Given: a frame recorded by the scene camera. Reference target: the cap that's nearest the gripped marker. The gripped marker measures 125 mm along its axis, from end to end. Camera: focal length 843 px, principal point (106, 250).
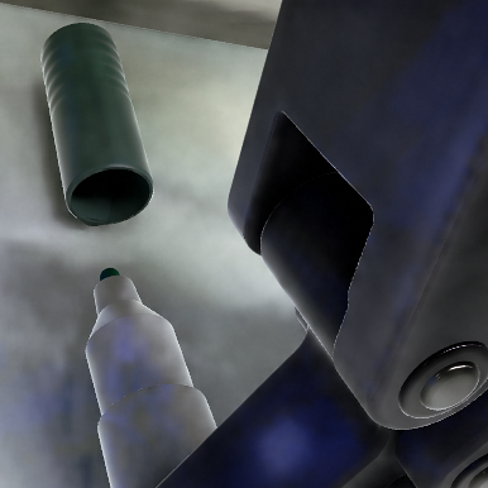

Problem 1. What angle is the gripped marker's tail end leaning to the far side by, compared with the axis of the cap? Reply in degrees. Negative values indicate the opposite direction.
-4
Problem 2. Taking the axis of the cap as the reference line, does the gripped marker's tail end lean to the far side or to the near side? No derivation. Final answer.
near side
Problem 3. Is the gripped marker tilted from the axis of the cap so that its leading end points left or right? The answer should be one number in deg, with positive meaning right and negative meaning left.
-4
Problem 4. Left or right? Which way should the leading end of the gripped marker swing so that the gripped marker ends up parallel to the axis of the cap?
right
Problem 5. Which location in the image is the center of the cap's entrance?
(110, 196)
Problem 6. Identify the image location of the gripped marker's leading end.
(108, 270)
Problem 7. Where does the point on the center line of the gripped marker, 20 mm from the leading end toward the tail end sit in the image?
(135, 362)
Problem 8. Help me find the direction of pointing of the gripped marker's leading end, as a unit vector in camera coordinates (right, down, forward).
[-0.22, -0.72, 0.66]
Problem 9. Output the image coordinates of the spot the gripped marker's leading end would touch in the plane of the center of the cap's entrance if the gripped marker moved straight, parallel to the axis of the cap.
(93, 200)
